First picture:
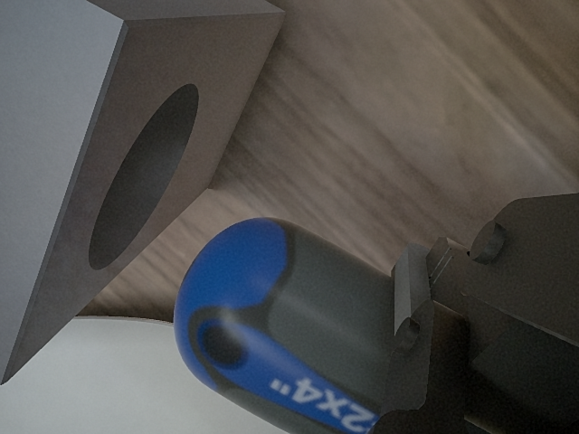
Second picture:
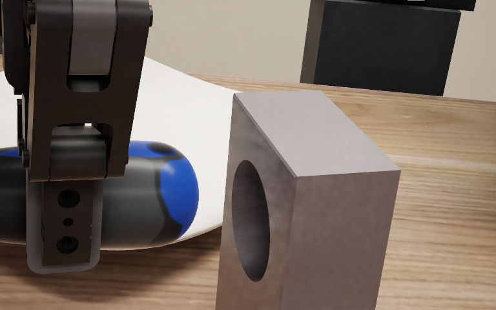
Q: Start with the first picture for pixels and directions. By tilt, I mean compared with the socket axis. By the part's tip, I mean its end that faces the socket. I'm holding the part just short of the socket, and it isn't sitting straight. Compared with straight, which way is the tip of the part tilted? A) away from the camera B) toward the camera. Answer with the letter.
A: A
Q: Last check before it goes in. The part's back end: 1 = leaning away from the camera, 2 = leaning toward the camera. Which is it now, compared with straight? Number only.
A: 2
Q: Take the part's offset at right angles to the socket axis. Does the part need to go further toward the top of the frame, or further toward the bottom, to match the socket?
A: Further toward the top
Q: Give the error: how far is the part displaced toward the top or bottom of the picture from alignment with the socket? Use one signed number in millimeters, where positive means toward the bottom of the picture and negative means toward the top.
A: +12.3 mm
